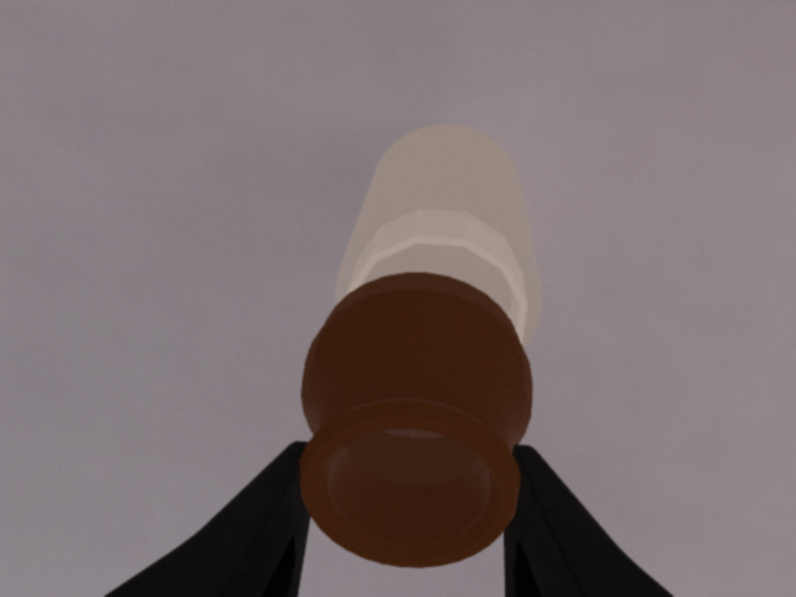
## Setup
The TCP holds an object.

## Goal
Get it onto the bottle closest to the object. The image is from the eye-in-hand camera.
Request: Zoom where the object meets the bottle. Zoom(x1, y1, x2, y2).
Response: zoom(210, 130, 620, 540)
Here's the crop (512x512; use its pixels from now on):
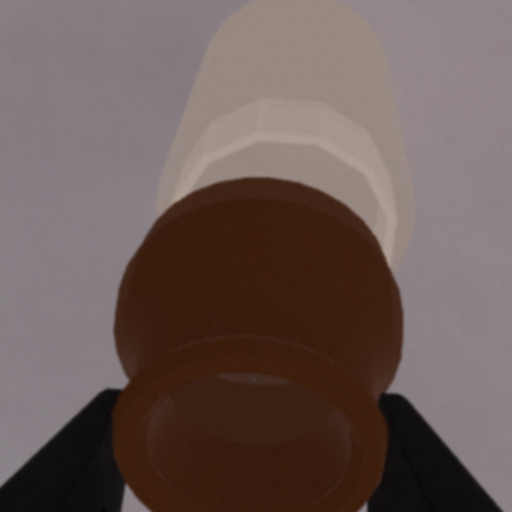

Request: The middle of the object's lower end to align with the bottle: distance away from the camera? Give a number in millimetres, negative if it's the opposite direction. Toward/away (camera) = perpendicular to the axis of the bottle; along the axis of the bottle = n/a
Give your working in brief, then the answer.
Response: Leading end at (261, 289), bottle at (282, 235)
Gap along the axis ≈ 4.9 mm
Pushed straight on, it lands at (263, 271)
Its miss has a component of 37.6 px away from the camera
Scale that way ≈ 5.47 px/mm
Offset = 37.6 / 5.47 = 6.9 mm
=> -6.9

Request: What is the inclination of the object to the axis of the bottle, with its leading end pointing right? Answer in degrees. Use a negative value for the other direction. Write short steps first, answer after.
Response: Leading end at (261, 289)
30 mm back along its center line: (249, 435)
If it were straight, that would be at (245, 430)
The difference has a component of 3.8 px right
At about 8.27 px/mm, that's 3.8 / 8.27 = 0.5 mm
Its rear end leans asin(0.5 / 30) = 1° that way, so its leading end points left
=> -1
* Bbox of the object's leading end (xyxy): [135, 177, 390, 385]
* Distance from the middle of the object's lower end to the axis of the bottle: 7.3 mm
